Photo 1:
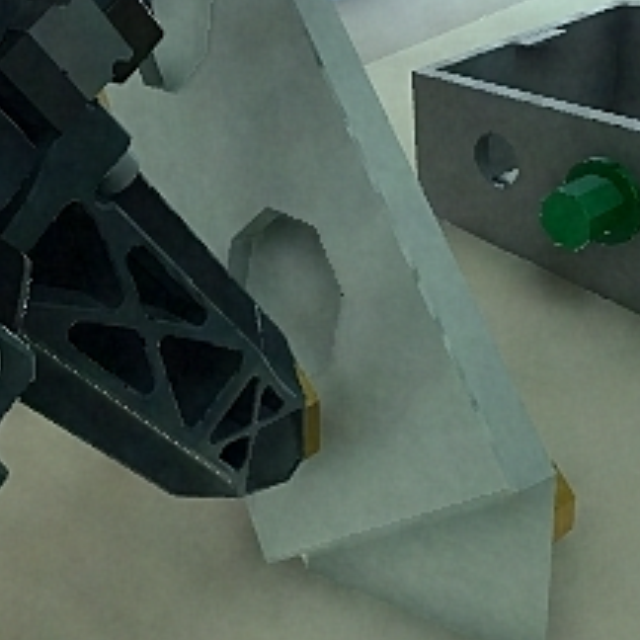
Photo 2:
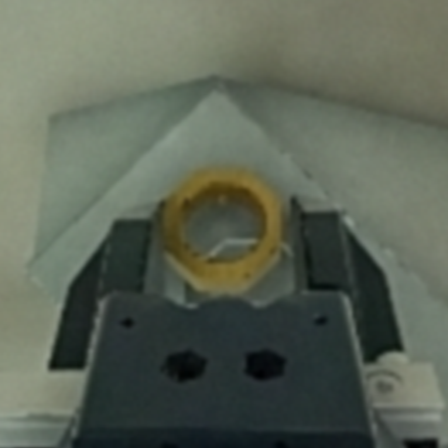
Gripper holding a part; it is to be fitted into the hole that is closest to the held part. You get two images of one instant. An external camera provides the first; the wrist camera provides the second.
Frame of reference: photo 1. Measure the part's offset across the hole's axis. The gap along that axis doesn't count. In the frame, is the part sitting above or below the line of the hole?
Below
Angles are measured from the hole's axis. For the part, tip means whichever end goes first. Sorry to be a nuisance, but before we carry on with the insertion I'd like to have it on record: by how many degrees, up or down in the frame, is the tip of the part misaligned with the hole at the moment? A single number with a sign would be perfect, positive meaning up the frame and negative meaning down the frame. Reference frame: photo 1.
+12.9°
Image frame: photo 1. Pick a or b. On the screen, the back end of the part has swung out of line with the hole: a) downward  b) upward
a
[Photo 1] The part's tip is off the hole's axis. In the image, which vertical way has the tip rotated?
Up
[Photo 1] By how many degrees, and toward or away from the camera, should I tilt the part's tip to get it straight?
5.6 degrees, away from the camera.
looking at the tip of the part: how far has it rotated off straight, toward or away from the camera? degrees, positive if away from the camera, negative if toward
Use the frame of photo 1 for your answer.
-5.6°
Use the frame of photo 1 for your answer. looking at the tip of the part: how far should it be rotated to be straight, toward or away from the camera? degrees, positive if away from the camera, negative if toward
+5.6°
